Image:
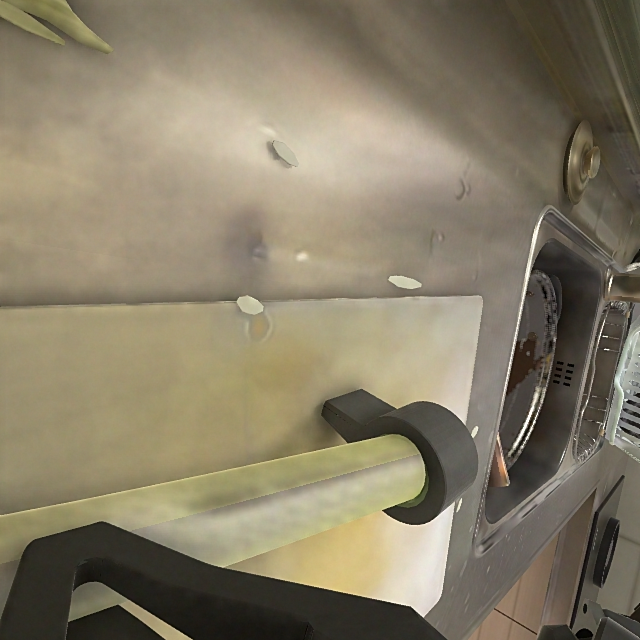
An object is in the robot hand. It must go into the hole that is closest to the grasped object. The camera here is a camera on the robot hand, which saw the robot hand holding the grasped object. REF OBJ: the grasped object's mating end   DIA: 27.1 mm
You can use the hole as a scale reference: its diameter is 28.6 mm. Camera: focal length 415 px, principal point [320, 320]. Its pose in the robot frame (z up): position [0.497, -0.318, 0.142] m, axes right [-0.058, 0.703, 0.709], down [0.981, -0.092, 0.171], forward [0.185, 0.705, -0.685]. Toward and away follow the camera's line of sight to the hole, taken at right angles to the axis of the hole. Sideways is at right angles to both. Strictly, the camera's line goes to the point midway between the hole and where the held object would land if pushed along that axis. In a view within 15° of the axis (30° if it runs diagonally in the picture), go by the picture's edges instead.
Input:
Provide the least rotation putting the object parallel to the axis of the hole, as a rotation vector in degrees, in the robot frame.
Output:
[-6, 0, 9]

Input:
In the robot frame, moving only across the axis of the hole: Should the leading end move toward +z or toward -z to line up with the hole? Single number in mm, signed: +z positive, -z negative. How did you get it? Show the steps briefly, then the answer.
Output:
Move toward the bottom of the picture ≈ 0.6 mm, along [0.68, 0.00, 0.73]
Move away from the viewer ≈ 5.1 mm, along [0.73, 0.00, -0.68]
z: 0.6 × 0.73 + 5.1 × -0.68 = -3.0 mm
Final answer: -3.0

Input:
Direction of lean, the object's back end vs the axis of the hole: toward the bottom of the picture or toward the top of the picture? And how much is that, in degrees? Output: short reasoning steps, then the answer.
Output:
Leading end at [399, 466]
50 mm back along its center line: [309, 488]
If it were straight, that would be at [316, 516]
The difference has a component of 27.1 px toward the top of the picture
At about 3.1 px/mm, that's 27.1 / 3.1 = 8.7 mm
Its back end leans asin(8.7 / 50) = 10° that way, so its leading end points toward the bottom of the picture
Final answer: 10° up

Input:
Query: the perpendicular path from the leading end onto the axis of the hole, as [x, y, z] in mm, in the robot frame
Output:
[4.2, 0.0, -3.1]

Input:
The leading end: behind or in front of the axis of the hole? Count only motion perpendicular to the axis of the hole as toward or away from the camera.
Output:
In front

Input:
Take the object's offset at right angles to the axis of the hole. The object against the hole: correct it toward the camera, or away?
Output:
away

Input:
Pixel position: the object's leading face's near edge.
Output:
[421, 453]

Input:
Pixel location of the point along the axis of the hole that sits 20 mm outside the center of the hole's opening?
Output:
[367, 487]

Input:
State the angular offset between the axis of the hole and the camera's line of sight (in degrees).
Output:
42

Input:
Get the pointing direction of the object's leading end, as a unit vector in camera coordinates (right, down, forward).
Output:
[0.75, 0.08, 0.66]

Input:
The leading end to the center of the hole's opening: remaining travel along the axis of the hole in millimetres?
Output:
2.6 mm

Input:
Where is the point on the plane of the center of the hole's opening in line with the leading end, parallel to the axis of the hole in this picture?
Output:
[403, 464]
